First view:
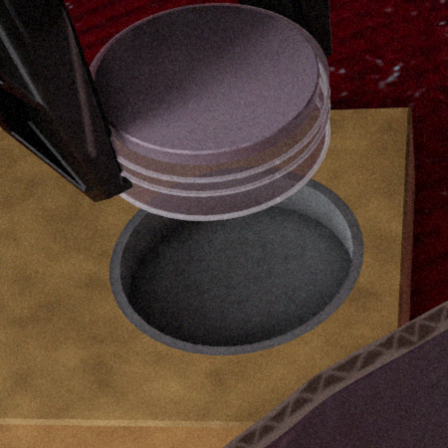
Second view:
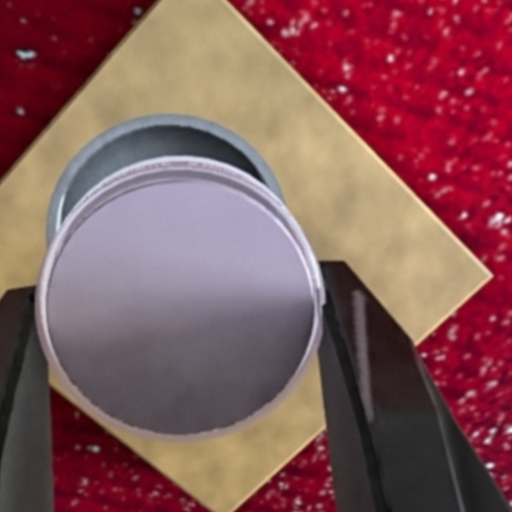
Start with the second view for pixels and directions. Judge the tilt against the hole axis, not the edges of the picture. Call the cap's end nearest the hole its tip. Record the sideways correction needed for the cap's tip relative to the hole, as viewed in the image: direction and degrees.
Left, 3°
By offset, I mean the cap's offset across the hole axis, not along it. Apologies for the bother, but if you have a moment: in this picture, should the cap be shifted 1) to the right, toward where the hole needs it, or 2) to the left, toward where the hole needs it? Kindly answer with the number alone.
2
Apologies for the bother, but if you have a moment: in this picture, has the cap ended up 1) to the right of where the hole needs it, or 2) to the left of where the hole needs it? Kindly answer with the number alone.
1
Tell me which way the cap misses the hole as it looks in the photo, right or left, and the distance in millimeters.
Right, 0.6 millimeters
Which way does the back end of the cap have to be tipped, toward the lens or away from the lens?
Away from the lens
